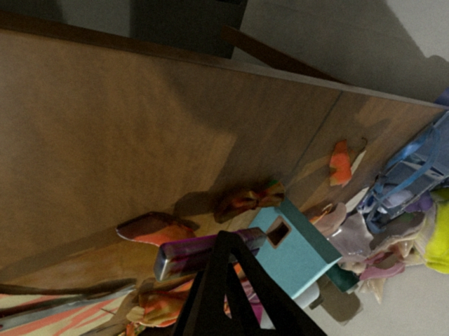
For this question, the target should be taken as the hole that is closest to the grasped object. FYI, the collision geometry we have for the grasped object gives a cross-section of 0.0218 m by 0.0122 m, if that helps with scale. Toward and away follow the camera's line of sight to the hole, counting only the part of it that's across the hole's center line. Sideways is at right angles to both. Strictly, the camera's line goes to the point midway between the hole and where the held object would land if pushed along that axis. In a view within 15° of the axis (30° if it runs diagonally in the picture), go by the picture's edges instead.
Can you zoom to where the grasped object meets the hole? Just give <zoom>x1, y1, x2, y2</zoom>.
<zoom>150, 156, 330, 336</zoom>
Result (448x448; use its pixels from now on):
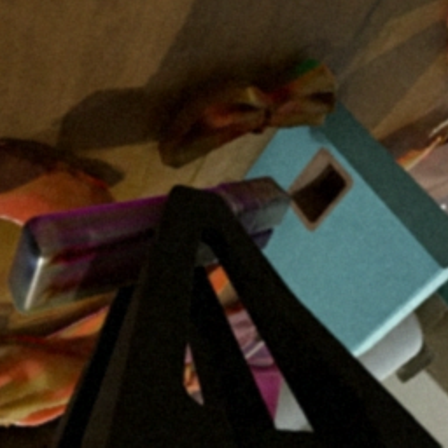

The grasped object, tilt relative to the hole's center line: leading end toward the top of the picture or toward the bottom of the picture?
Down

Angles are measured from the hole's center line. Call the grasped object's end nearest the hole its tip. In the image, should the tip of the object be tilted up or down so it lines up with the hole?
up

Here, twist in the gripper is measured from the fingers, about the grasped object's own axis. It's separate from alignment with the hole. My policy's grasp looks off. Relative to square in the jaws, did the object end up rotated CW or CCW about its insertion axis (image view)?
CCW

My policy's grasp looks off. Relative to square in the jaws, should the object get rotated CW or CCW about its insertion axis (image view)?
CW

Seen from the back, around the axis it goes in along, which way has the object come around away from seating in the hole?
Counterclockwise

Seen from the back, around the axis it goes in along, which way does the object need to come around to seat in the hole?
Clockwise

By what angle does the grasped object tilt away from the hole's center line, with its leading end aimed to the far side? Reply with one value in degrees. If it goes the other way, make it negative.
-1

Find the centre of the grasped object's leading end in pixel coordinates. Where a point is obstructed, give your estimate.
(270, 211)

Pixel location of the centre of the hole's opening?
(317, 189)

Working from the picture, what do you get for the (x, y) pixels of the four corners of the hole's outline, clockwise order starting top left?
(322, 152), (348, 183), (312, 226), (288, 195)

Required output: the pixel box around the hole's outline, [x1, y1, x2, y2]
[288, 152, 348, 226]

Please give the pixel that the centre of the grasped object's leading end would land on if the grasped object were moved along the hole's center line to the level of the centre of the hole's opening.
(325, 195)
